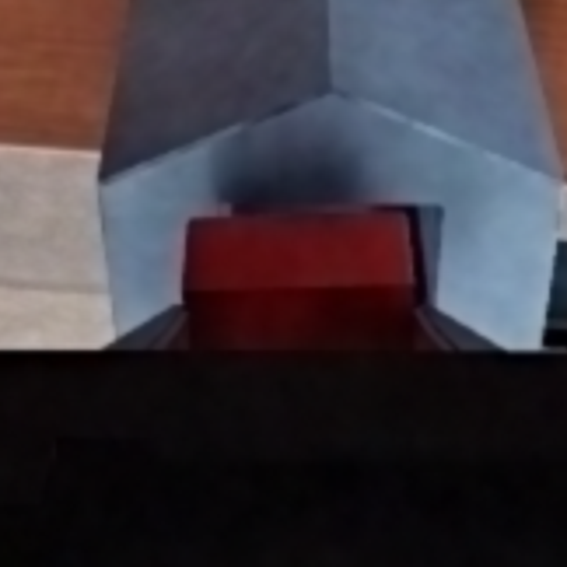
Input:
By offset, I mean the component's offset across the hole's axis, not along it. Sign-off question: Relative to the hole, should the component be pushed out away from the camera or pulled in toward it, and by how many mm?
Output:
Out away from the camera, 8.0 mm
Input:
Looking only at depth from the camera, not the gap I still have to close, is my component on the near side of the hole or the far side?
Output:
It's on the near side.
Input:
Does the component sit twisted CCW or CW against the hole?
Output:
It sits twisted 3° CCW.
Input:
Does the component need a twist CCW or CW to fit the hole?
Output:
It needs a 3° twist CW.
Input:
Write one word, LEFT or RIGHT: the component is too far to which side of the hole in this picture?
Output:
LEFT
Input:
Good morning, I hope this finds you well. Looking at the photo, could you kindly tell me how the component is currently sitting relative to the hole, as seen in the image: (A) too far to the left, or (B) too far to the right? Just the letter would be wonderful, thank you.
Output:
A
